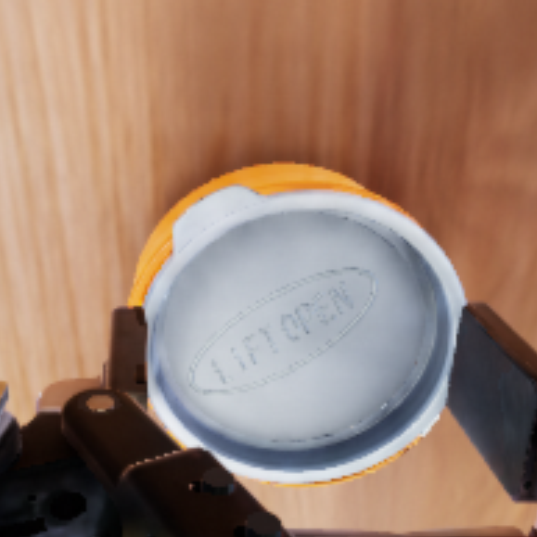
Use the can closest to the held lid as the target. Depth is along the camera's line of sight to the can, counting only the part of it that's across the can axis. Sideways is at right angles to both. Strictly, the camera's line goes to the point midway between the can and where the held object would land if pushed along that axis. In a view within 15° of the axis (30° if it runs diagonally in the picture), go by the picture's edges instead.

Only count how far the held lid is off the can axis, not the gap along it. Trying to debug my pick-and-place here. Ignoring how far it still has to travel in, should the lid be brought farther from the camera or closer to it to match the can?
Farther
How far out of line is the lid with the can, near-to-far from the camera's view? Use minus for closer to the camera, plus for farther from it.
-25.1 mm
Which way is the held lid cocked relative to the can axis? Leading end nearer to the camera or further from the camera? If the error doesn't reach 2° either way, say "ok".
Further
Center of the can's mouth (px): (318, 389)
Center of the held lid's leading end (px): (291, 330)
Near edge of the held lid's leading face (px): (238, 208)
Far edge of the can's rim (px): (355, 475)
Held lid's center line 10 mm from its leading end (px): (300, 352)
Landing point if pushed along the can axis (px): (282, 309)
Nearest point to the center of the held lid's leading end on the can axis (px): (328, 412)
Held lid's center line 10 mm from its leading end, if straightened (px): (302, 357)
